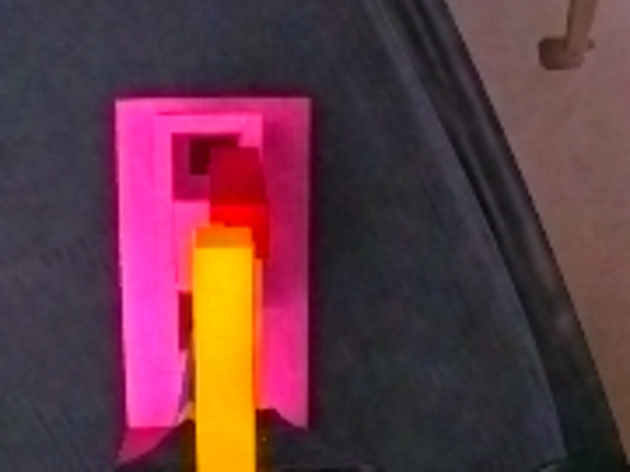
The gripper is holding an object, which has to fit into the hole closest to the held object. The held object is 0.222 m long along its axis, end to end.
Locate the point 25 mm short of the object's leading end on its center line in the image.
(235, 193)
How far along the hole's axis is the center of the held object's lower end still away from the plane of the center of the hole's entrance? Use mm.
Hard to tell when looking along the axis: roughly 0 to 24 mm. A look from the side would settle it.
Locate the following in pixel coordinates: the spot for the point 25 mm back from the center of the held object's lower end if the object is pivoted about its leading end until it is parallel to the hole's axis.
(234, 177)
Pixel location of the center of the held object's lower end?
(234, 170)
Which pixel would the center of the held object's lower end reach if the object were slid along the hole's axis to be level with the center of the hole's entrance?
(234, 170)
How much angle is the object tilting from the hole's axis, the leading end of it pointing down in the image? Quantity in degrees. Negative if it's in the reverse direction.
-11
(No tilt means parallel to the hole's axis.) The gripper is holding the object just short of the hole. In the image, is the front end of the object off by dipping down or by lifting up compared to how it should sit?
up
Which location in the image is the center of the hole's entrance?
(207, 167)
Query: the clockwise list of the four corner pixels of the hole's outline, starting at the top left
(172, 133), (242, 132), (242, 201), (173, 202)
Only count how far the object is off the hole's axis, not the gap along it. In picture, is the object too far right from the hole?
Yes
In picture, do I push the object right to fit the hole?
No
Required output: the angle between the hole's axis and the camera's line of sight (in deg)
5
